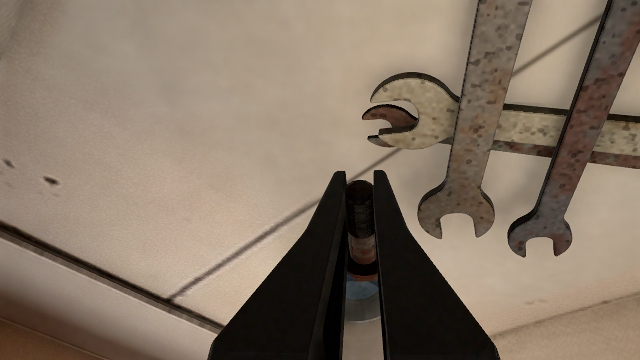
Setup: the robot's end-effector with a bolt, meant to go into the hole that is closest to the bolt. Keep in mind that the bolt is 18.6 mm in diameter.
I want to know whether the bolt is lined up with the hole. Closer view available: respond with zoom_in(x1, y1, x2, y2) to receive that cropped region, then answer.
zoom_in(290, 140, 510, 360)
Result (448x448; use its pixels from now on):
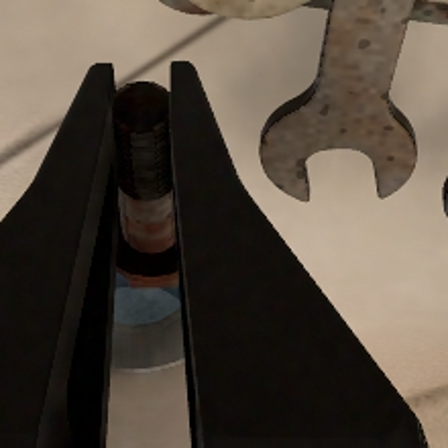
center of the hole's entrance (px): (133, 269)
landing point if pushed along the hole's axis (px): (154, 276)
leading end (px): (153, 255)
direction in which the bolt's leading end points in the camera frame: [0.11, 0.64, 0.76]
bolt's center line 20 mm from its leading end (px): (148, 192)
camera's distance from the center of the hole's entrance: 20.5 cm

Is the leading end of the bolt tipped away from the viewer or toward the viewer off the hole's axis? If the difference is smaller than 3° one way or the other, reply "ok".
ok

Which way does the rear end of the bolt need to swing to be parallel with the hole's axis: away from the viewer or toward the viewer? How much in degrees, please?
1° away

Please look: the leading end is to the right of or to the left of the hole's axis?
right

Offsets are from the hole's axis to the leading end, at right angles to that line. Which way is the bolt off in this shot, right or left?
It's off to the right.

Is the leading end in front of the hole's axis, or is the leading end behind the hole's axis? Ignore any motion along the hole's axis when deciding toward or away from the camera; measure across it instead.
in front

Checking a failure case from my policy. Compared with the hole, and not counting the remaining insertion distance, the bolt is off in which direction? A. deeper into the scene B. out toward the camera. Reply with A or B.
B
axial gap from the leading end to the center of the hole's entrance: 7.1 mm
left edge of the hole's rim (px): (71, 272)

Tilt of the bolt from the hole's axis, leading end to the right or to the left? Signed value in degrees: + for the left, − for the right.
-1

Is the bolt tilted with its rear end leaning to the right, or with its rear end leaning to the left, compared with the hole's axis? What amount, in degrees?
1° left
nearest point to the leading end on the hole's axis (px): (132, 248)
